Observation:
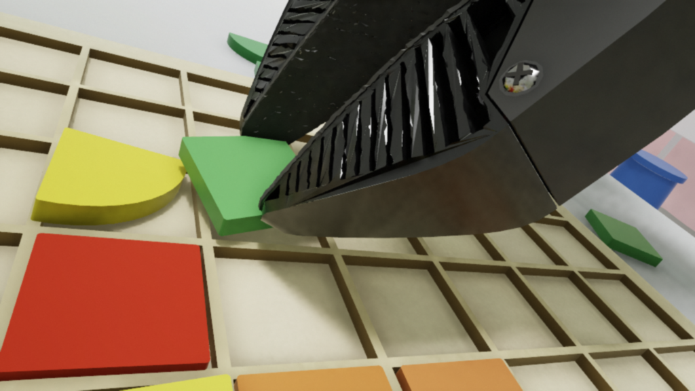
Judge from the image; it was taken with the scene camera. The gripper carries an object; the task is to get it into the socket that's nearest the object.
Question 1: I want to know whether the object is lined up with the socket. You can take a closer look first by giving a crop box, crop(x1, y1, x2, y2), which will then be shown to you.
crop(120, 20, 440, 340)
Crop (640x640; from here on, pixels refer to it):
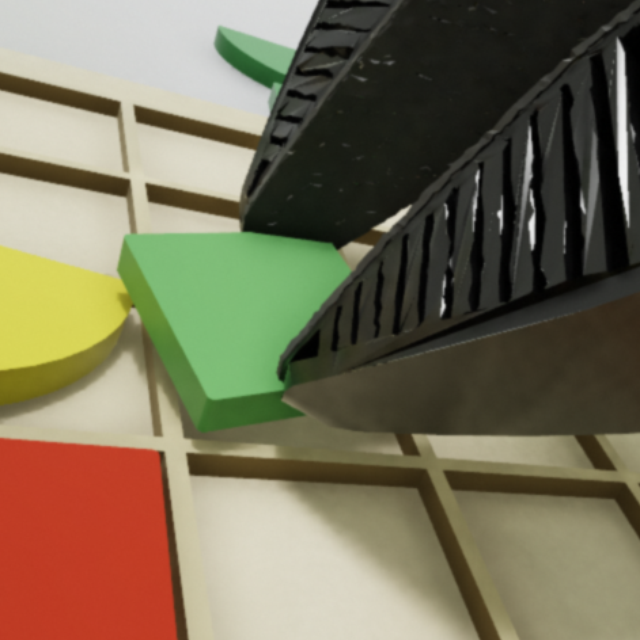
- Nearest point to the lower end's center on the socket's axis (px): [298, 339]
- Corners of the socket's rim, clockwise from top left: [160, 290], [363, 321], [422, 457], [181, 439]
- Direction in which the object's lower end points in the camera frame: [-0.39, 0.72, 0.58]

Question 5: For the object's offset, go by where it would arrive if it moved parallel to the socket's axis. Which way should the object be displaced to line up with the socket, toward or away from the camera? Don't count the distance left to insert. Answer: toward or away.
away

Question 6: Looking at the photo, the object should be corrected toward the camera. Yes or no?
No
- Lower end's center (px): [263, 333]
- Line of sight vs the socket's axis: 56°
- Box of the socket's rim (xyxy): [160, 290, 422, 457]
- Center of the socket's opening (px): [286, 371]
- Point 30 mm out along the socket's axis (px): [367, 151]
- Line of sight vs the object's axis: 51°

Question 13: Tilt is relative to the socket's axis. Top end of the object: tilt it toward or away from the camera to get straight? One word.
away

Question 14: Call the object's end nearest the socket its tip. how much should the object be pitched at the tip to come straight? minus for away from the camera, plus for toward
+7°
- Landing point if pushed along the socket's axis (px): [252, 366]

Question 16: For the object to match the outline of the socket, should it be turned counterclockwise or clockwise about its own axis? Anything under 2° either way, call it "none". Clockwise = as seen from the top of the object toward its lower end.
Clockwise

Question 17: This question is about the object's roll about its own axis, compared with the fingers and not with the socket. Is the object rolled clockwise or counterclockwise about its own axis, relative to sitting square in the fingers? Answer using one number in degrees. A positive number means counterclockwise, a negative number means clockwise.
+15
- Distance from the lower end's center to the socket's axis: 4.2 mm
